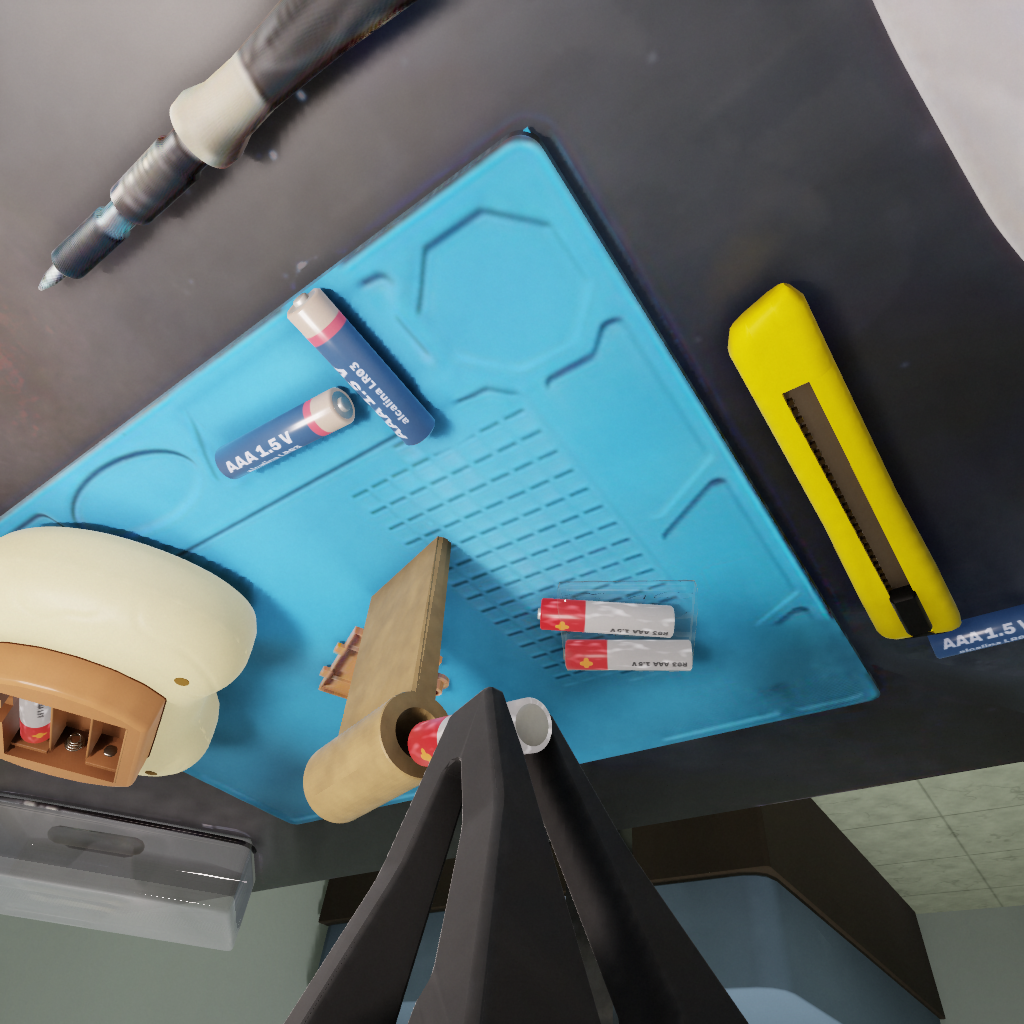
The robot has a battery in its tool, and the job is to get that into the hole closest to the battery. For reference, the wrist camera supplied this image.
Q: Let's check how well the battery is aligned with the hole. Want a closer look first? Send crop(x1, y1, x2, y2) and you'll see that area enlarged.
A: crop(360, 680, 500, 820)
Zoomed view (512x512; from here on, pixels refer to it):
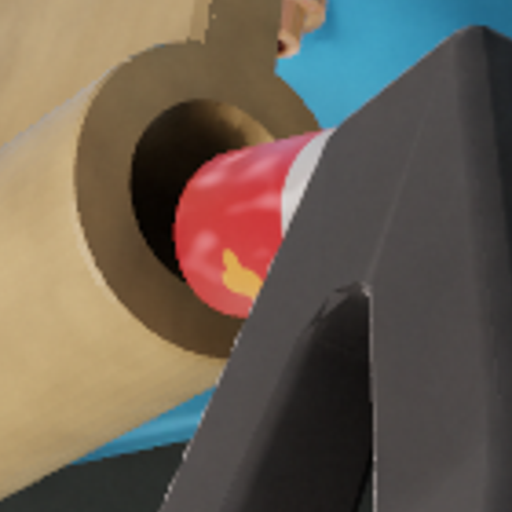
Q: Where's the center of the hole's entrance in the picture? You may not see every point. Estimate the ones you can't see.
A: [215, 195]
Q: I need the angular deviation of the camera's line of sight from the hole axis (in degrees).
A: 37 degrees
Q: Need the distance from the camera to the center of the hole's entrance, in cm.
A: 18.0 cm
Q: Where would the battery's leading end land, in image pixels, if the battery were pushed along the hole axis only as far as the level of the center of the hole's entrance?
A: [208, 249]
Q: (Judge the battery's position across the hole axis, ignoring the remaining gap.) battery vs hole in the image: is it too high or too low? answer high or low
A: low
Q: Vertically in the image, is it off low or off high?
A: Low
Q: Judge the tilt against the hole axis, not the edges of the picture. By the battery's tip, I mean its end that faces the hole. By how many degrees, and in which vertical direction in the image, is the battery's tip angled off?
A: 9° up
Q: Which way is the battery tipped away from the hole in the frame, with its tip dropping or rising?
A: rising
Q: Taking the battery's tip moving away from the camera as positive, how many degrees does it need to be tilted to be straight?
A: -10°
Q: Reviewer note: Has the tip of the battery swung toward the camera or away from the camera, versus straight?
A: The tip has swung 10° away from the camera.
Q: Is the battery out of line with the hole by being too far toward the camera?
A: Yes
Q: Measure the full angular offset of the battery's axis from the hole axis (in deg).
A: 14 degrees
